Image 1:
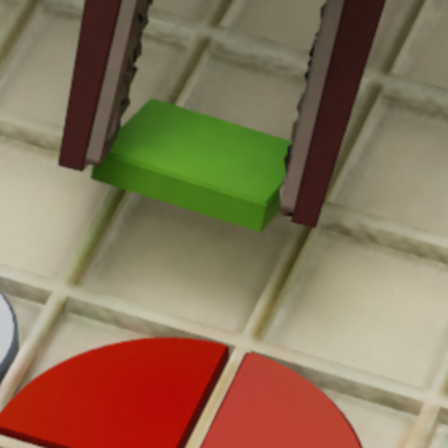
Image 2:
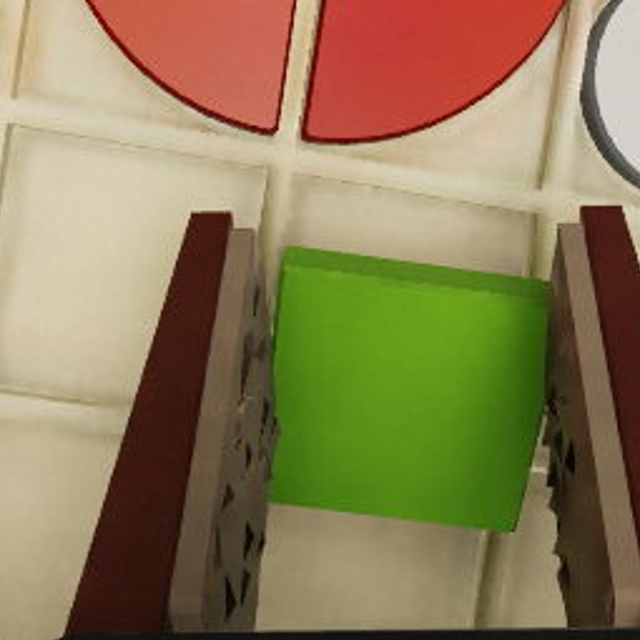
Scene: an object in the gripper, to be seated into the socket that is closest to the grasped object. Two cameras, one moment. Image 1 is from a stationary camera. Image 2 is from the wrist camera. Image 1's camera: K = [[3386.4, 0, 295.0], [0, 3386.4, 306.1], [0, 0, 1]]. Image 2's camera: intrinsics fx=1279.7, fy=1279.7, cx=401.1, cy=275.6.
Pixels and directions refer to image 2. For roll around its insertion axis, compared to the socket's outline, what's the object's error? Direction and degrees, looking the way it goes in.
Counterclockwise 2°
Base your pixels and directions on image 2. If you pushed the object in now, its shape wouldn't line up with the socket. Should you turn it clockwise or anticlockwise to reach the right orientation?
Turn it clockwise.
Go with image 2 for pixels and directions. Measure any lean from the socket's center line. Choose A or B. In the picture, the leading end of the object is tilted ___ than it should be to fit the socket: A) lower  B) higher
B
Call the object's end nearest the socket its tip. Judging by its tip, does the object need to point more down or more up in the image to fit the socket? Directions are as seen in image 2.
down
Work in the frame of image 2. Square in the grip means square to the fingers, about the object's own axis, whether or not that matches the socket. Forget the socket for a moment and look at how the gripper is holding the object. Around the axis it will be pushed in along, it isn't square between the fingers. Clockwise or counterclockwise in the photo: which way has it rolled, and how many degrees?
clockwise, 10 degrees
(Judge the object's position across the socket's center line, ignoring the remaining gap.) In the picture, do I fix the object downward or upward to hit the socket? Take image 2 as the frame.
Fix it upward in the picture.
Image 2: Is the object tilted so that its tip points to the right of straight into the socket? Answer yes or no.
yes
